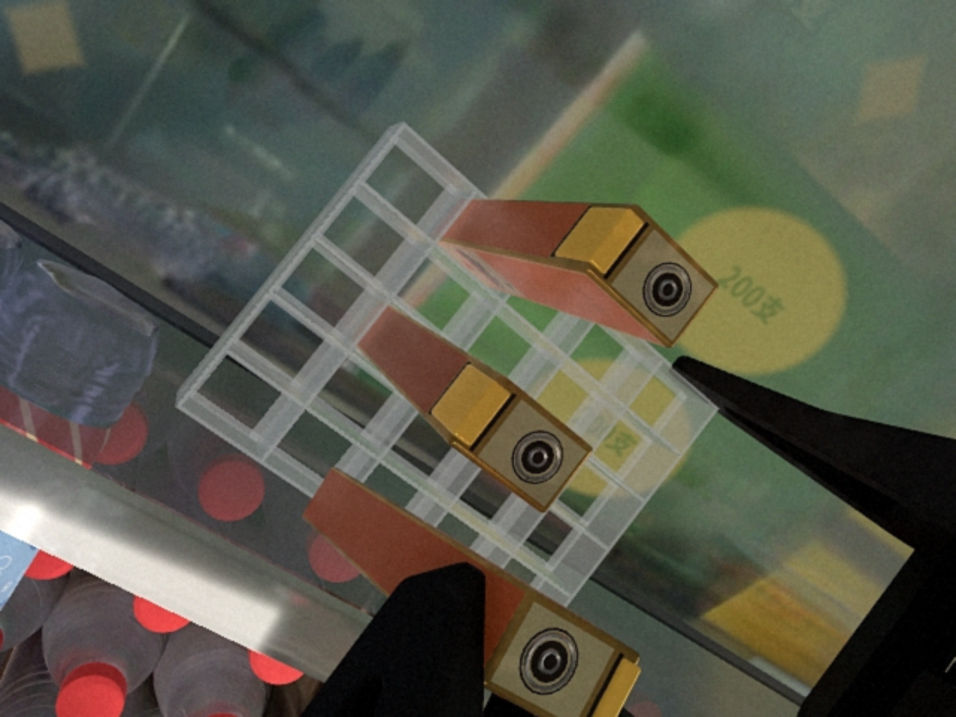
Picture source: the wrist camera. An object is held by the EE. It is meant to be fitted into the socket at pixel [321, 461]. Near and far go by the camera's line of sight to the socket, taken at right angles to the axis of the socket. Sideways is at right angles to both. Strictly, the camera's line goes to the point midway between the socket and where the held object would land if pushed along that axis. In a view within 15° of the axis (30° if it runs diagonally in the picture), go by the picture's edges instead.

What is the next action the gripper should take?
Tilt the object's tail end 10° left and 5° farther from the camera, pivoting on its leading end. Roll it 3° clockwise, as seen from its tail end. Move the object 1.6 mm left and 8.3 mm closer to the camera. Then slide it straight in.
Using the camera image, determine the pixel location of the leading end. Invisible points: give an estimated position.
(353, 511)
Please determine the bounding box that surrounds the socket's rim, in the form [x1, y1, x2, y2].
[264, 409, 376, 510]
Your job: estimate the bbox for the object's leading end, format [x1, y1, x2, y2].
[299, 464, 403, 557]
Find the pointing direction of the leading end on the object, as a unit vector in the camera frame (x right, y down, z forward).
[-0.42, -0.05, 0.91]
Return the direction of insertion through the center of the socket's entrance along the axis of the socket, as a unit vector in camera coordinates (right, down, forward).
[-0.30, -0.19, 0.94]
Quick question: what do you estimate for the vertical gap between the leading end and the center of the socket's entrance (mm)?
11.3 mm
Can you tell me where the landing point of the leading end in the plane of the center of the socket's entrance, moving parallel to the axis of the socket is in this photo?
(344, 492)
